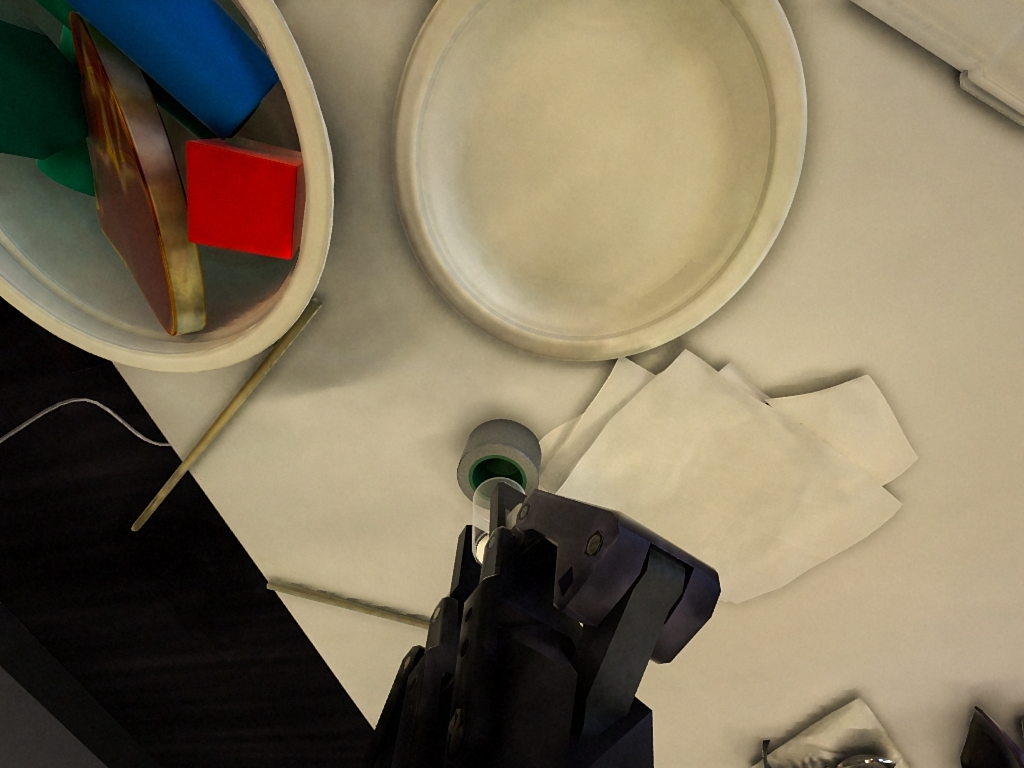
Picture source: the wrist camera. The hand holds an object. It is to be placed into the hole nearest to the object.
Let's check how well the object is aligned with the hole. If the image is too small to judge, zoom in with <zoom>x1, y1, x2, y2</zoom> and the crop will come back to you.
<zoom>450, 420, 600, 570</zoom>
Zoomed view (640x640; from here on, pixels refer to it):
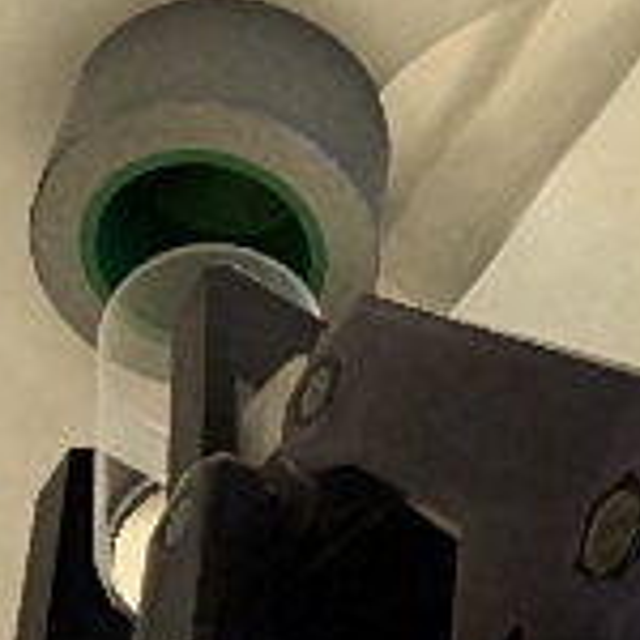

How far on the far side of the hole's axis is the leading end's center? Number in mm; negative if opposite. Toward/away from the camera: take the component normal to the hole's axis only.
-5.5

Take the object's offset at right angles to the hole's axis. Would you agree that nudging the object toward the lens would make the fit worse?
Yes

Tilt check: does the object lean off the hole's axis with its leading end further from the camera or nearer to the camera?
Further

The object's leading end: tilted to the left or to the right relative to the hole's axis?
Left

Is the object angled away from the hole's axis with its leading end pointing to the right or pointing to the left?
Left

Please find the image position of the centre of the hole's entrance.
[202, 254]

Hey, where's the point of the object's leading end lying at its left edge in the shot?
[99, 326]

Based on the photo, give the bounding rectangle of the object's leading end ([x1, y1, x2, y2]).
[97, 243, 325, 442]

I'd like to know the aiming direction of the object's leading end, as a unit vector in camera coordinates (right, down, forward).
[-0.02, -0.31, 0.95]

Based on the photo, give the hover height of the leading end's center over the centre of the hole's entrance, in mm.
21.6

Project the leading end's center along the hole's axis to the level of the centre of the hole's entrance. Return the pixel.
[237, 222]

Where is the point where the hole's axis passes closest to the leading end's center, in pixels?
[173, 378]
